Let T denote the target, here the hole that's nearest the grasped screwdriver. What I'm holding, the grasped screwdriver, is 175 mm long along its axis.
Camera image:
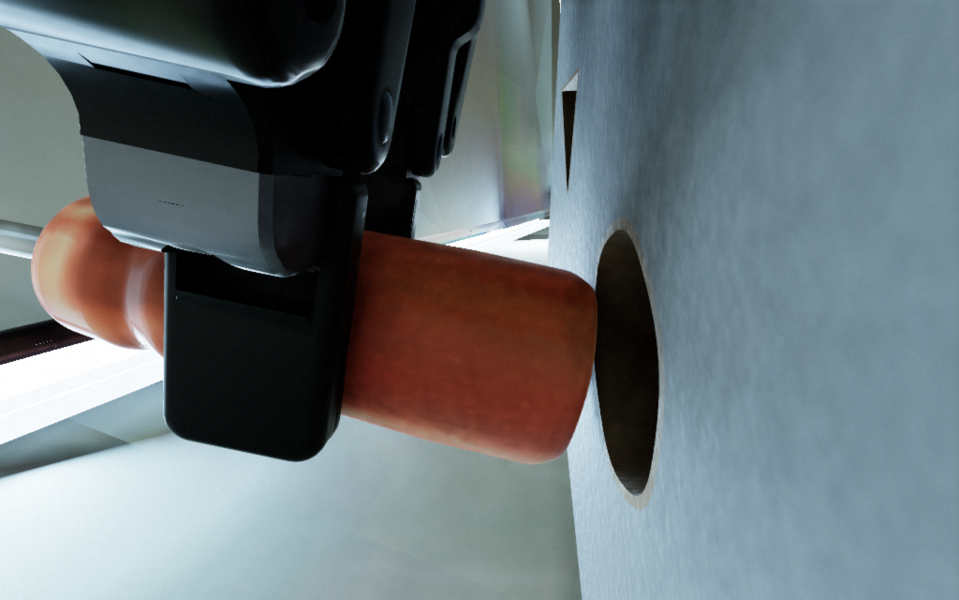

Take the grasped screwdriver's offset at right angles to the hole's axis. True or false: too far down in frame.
True

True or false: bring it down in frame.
False

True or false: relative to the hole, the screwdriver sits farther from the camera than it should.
True

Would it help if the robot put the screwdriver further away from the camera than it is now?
No

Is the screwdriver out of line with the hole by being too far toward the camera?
No

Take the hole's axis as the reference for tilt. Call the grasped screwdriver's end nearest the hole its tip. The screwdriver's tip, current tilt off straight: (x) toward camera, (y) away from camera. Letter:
y

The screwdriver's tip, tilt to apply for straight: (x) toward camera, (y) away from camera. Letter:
x

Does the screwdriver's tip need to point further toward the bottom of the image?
No

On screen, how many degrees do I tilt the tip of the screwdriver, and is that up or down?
14°, up
